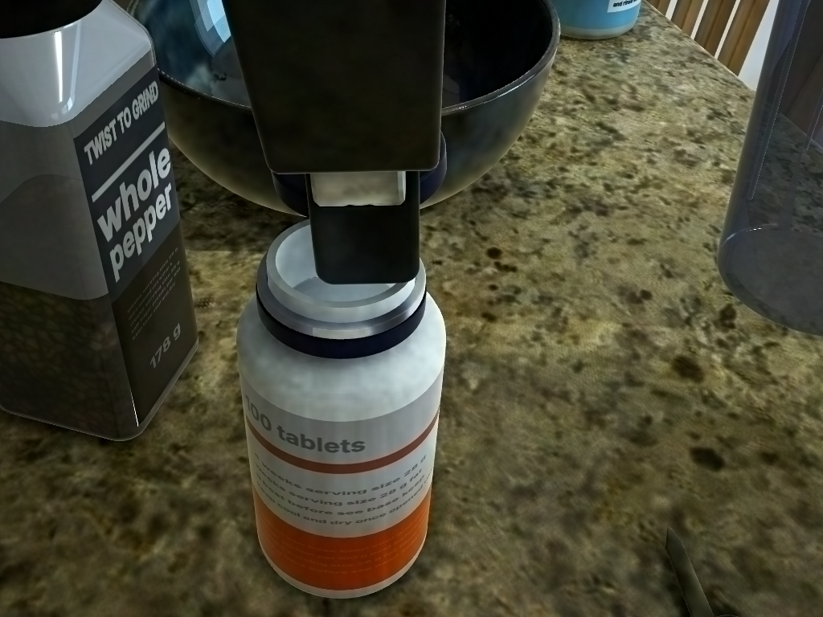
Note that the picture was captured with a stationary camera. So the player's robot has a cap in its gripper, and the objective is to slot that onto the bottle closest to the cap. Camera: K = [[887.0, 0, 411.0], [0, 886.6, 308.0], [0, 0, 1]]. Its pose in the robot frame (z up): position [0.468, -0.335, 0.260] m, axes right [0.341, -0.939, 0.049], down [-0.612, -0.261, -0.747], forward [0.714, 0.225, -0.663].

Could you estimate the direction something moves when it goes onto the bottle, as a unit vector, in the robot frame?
[0.00, 0.00, -1.00]
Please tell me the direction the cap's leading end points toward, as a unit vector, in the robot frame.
[0.06, -0.10, -0.99]
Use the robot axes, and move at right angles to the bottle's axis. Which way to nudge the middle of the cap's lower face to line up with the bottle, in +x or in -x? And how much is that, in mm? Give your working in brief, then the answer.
Move right ≈ -4.0 mm, along [0.39, -0.92, 0.00]
Move away from the camera ≈ -13.9 mm, along [0.92, 0.39, 0.00]
x: -4.0 × 0.39 + -13.9 × 0.92 = -14.3 mm
Answer: -x, 14.3 mm
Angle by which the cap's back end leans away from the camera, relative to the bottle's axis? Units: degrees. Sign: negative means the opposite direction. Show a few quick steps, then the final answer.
Leading end at (360, 171)
10 mm back along its center line: (355, 132)
If it were straight, that would be at (360, 131)
The difference has a component of 0.5 px toward the camera
At about 2.4 px/mm, that's 0.5 / 2.4 = 0.2 mm
Its back end leans asin(0.2 / 10) = 1° that way, so its leading end points away from the camera
Answer: -1
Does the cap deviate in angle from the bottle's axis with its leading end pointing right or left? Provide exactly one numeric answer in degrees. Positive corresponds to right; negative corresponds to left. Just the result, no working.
7
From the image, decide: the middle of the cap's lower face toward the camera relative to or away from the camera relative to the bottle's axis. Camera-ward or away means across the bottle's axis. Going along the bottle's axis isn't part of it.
Away
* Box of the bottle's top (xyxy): [266, 214, 416, 307]
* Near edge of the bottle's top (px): (340, 308)
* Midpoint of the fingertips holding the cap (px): (371, 216)
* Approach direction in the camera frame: [-0.05, 0.75, 0.66]
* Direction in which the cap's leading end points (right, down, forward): [0.07, 0.73, 0.68]
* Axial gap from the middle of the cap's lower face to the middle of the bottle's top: 13.8 mm
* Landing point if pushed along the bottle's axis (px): (359, 221)
